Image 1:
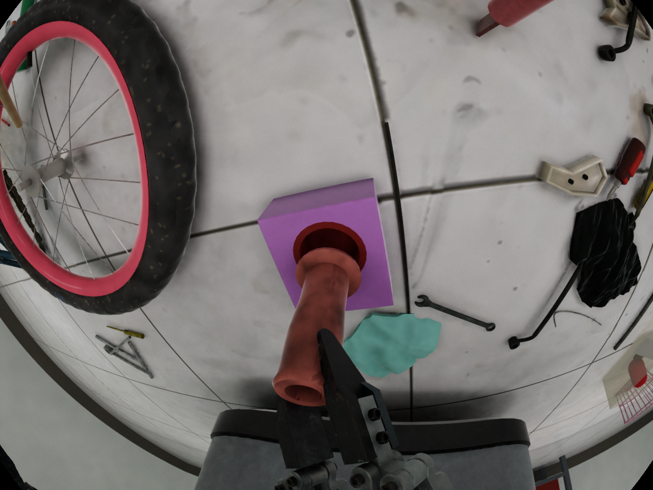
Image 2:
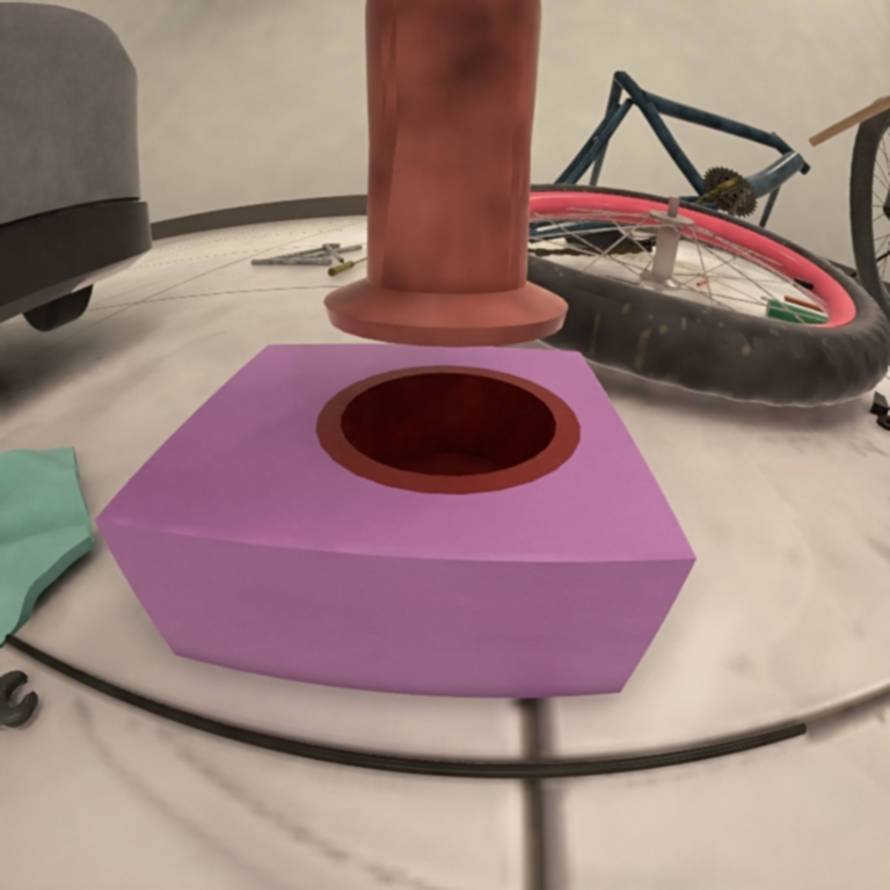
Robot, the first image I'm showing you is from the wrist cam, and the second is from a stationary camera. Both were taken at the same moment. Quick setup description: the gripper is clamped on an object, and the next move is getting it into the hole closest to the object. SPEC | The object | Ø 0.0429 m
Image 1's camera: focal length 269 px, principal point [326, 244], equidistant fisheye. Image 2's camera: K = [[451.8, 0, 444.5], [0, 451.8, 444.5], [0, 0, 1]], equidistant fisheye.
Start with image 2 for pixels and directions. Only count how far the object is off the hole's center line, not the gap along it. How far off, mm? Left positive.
1 mm
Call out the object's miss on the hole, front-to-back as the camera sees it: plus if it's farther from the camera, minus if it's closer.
-2 mm
